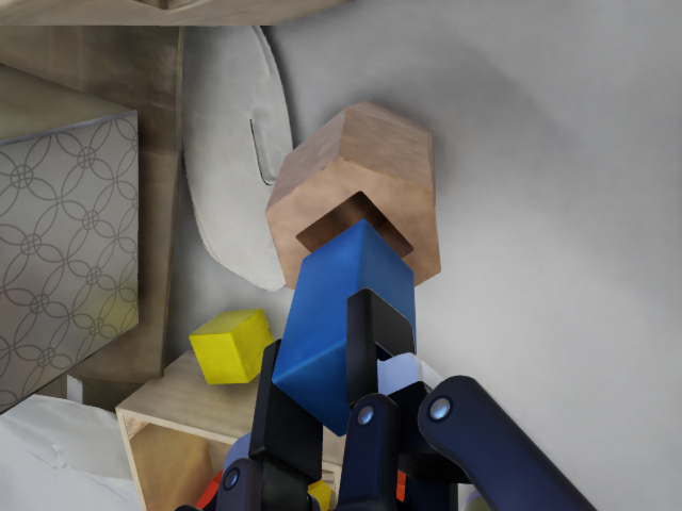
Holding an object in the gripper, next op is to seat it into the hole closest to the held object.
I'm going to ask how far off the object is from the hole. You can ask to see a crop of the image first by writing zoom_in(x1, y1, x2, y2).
zoom_in(200, 150, 430, 380)
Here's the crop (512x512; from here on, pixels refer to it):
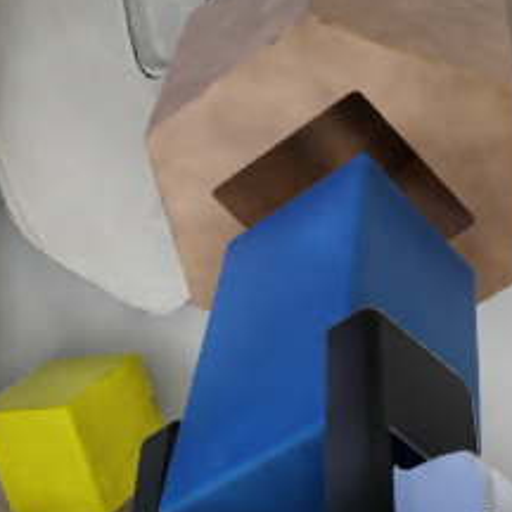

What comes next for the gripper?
Shift the object 1.9 mm left and 8.9 mm toward the camera. Then slide it straight in.

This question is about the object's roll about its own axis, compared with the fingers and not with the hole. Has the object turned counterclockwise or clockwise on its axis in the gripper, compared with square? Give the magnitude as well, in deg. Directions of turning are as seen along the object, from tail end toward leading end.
0°

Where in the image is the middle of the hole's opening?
[344, 207]

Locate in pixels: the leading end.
[351, 257]

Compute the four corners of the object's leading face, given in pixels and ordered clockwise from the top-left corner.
[224, 242], [364, 148], [479, 272], [340, 354]

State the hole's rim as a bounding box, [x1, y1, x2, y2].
[209, 86, 479, 314]

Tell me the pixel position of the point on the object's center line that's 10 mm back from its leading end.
[348, 294]

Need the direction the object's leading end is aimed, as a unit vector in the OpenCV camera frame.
[0.08, -0.57, 0.82]

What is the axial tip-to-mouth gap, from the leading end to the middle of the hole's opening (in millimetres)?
1.2

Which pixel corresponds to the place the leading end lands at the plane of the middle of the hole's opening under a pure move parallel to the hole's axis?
[352, 253]
